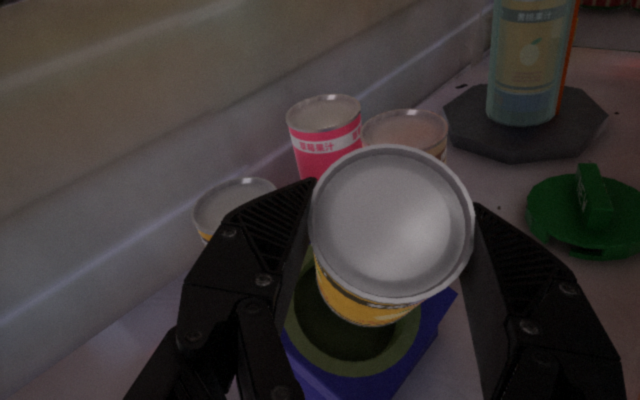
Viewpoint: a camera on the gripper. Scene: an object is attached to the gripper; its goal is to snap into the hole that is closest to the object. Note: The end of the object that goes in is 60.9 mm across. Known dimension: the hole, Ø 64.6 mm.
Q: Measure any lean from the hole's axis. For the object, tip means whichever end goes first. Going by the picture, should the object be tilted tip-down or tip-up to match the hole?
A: tip-down
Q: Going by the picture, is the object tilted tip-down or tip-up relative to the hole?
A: tip-up
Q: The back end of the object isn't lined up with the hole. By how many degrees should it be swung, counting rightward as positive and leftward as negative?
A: +9°
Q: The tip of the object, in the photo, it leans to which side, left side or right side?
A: right
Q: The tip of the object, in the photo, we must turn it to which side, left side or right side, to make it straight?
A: left
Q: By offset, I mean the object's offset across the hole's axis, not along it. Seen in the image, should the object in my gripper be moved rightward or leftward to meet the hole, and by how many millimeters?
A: Leftward, 9.9 mm
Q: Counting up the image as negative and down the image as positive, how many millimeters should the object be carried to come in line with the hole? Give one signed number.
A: +15.3 mm
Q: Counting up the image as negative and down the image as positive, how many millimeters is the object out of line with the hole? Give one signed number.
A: -15.3 mm
